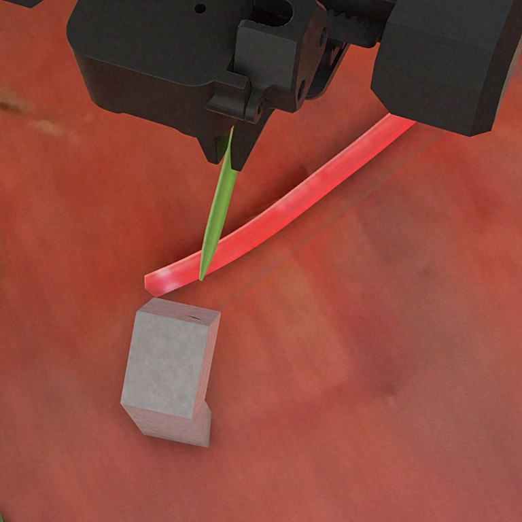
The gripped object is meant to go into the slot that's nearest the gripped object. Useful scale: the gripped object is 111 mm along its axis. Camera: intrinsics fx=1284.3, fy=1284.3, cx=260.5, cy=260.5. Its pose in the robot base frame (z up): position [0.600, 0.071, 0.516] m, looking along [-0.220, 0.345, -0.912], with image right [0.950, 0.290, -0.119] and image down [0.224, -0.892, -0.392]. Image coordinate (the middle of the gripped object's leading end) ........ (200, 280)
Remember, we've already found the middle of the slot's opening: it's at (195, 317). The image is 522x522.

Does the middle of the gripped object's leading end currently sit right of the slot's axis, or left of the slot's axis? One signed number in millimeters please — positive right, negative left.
-0.6
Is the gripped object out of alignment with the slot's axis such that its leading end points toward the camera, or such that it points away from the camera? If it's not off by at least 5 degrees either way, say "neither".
neither
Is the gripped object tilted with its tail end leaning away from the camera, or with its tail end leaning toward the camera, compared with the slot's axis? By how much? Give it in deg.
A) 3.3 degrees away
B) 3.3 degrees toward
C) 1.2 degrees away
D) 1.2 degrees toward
B
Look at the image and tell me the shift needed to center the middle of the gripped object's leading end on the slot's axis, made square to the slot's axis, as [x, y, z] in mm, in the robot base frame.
[-0.1, 1.3, -2.1]
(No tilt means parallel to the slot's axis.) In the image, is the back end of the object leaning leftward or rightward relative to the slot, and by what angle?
Rightward, 4.1°
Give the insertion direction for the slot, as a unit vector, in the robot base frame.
[0.00, -0.85, -0.52]
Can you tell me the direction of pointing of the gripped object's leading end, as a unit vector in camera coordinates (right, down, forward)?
[-0.26, 0.94, 0.23]
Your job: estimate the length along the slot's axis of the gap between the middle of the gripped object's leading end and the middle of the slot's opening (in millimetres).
15.7 mm
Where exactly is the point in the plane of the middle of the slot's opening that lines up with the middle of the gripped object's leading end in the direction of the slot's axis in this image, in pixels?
(193, 319)
